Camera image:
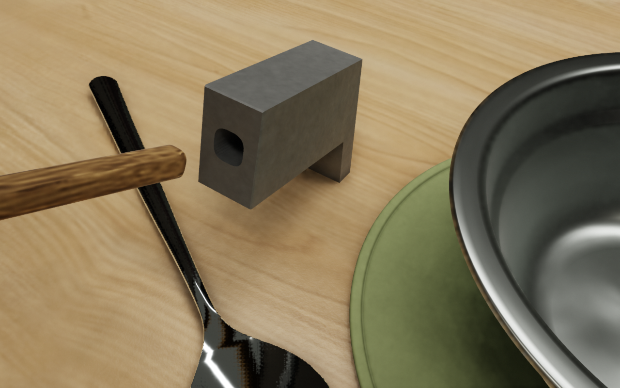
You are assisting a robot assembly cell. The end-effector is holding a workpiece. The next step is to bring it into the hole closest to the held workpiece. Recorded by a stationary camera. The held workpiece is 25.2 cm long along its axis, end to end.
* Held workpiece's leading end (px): [175, 160]
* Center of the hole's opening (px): [228, 147]
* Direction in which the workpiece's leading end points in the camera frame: [0.49, -0.20, 0.85]
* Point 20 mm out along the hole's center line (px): [173, 178]
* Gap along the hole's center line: 14 mm
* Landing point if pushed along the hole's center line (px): [214, 140]

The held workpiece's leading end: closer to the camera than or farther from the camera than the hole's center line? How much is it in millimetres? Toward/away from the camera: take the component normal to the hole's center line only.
Farther, 3 mm

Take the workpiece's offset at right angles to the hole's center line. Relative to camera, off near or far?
Far

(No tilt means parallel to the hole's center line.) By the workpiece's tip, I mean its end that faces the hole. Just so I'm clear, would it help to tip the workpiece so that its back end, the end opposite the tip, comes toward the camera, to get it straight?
No

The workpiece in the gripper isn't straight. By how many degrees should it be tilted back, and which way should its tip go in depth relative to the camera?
9°, tip toward the camera

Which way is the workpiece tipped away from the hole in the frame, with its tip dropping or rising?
dropping
